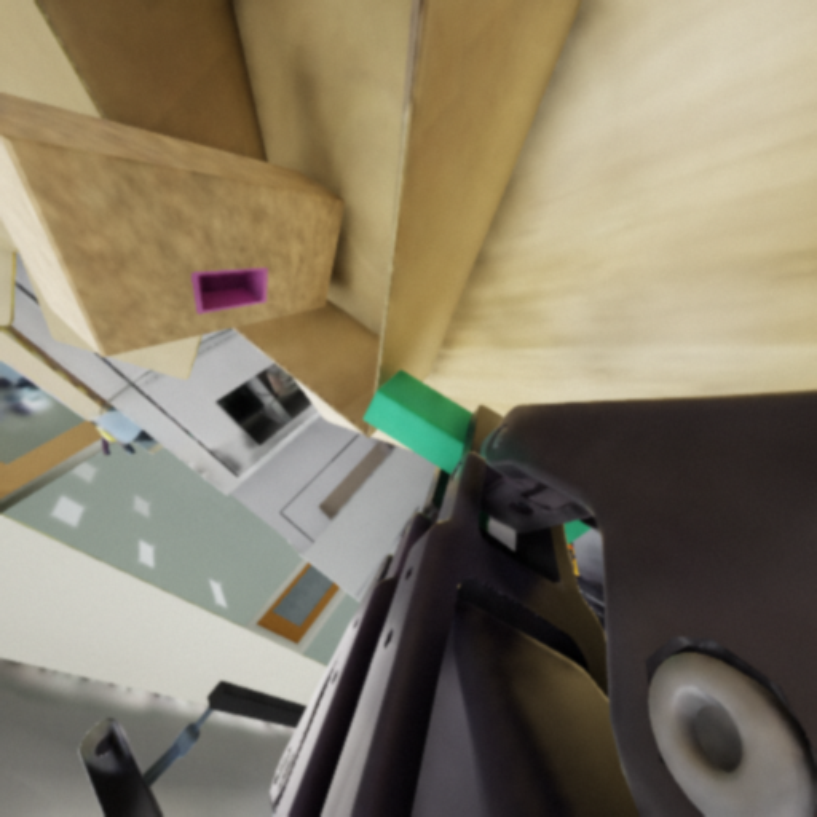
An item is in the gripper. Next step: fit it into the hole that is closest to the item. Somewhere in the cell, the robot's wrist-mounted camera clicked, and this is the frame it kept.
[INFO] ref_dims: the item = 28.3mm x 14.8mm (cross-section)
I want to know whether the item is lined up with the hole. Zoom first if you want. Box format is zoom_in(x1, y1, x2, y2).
zoom_in(90, 160, 510, 580)
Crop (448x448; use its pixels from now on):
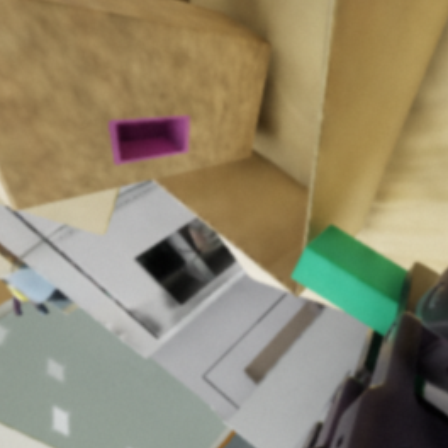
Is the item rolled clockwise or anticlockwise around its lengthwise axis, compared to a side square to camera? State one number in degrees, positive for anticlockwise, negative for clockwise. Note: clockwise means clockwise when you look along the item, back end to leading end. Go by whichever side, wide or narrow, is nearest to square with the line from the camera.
+29
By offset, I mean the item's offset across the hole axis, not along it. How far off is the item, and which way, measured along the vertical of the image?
4.2 mm toward the top
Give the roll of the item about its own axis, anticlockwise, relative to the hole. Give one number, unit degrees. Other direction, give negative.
-11
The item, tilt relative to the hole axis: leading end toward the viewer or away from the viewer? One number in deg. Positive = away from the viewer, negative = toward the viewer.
-7
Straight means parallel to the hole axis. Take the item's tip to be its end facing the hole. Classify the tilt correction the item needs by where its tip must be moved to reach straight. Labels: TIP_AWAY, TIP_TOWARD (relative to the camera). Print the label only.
TIP_AWAY
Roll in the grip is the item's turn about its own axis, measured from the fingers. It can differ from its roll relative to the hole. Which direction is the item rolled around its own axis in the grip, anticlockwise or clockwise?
Clockwise
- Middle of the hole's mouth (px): [154, 138]
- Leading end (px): [312, 248]
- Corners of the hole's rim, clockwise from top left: [115, 123], [185, 118], [184, 150], [120, 161]
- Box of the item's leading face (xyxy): [289, 222, 331, 278]
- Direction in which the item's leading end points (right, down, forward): [-0.85, -0.53, 0.03]
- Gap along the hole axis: 86.1 mm
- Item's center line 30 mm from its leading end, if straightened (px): [373, 295]
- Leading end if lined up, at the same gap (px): [305, 256]
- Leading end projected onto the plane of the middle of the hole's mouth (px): [160, 131]
